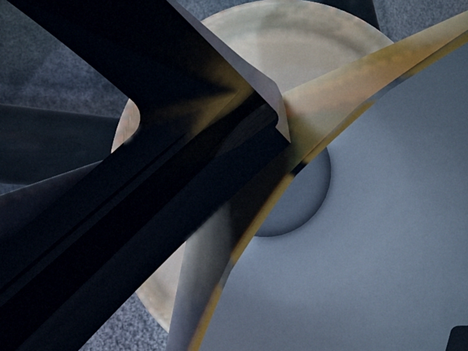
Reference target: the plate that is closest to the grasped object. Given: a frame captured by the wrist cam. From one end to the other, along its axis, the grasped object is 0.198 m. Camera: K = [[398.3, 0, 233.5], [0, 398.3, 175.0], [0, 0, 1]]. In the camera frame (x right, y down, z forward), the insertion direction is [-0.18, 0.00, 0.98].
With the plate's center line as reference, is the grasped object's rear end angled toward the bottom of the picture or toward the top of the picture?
Down
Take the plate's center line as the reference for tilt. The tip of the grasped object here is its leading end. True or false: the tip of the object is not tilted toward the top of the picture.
False
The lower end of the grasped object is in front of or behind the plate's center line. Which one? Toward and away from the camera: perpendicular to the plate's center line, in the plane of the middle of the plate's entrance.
In front
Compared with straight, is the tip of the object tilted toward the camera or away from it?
The tip is tilted 6° away from the camera.
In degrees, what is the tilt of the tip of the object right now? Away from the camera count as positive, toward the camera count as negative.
+6°
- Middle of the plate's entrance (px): (296, 188)
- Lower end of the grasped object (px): (266, 173)
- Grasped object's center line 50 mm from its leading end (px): (286, 189)
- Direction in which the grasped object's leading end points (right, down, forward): [-0.06, -0.12, 0.99]
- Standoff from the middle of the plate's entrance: 14 mm
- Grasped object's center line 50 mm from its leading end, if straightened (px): (301, 172)
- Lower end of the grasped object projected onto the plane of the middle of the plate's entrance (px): (259, 173)
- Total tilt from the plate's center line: 10°
